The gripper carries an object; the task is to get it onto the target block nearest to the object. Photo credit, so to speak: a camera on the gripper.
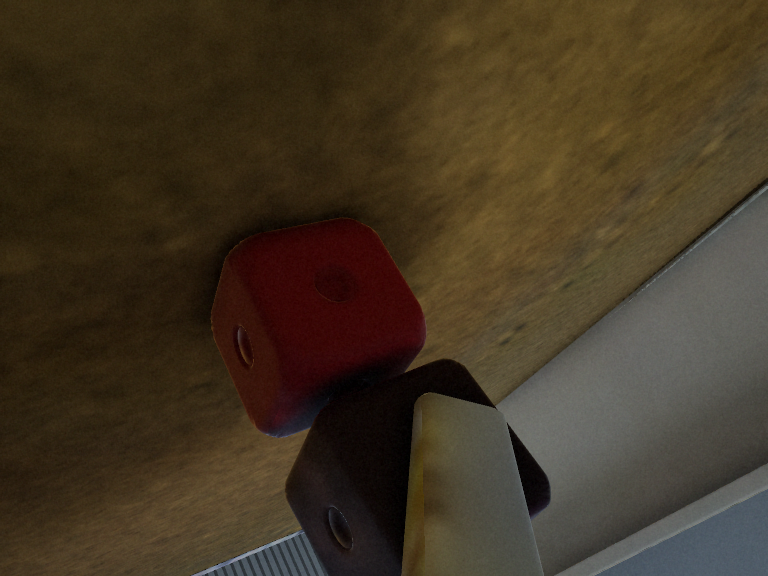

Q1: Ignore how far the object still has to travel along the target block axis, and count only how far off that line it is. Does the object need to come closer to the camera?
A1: Yes.
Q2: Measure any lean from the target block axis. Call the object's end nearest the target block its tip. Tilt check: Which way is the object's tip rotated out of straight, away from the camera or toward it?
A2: The tip is rotated 3° away from the camera.
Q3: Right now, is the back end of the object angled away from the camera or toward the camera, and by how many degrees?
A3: Toward the camera, 3 degrees
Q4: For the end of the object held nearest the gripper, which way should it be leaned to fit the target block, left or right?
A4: left
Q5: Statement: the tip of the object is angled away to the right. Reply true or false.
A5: false
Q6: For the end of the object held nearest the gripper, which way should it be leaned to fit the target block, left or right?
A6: left
